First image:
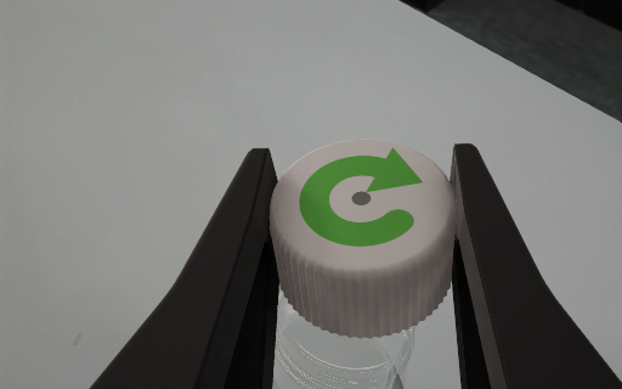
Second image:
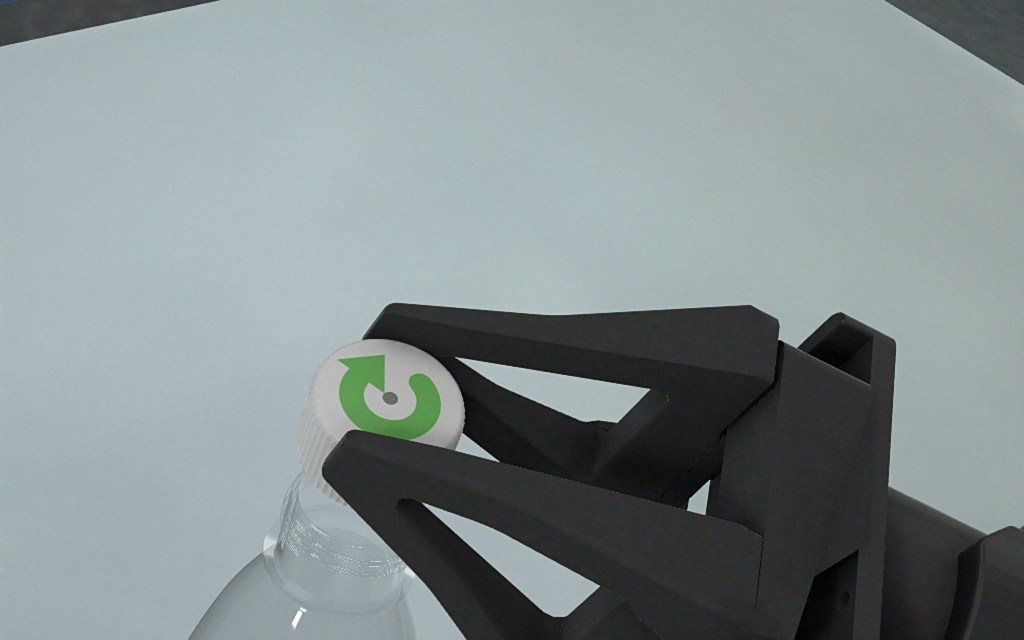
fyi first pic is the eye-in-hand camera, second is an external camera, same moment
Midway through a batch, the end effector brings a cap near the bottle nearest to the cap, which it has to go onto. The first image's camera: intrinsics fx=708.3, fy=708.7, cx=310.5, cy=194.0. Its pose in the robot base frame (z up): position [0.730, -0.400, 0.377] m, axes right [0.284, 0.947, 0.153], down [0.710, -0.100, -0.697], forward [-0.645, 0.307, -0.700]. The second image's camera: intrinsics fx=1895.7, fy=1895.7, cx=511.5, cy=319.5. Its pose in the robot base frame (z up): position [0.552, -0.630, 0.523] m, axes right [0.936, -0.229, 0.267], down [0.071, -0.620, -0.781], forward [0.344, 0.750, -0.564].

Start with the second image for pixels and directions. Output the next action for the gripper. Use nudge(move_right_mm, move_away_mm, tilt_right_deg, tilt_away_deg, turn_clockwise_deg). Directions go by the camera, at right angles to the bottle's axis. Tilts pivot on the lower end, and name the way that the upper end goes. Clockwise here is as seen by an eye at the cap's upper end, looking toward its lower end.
nudge(0.4, -0.6, -2, 13, 0)

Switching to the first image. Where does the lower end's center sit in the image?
(364, 263)

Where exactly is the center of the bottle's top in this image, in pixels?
(346, 310)

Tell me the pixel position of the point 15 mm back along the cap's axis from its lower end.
(361, 206)

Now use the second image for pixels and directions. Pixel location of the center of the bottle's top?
(357, 501)

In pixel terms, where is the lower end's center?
(371, 447)

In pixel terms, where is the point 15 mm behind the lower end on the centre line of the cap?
(387, 404)

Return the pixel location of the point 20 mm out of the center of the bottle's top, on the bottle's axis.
(379, 428)

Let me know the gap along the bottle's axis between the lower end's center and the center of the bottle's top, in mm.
14.2 mm

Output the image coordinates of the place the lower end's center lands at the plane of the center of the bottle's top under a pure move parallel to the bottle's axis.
(356, 499)

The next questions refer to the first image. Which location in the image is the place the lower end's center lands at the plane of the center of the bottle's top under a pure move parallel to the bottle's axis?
(349, 309)

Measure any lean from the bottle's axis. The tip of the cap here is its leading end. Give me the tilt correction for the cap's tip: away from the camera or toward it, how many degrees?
Toward the camera, 5°

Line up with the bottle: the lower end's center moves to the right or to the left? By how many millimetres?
left, 0.5 mm

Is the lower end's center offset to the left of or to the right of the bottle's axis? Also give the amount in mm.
right, 0.5 mm
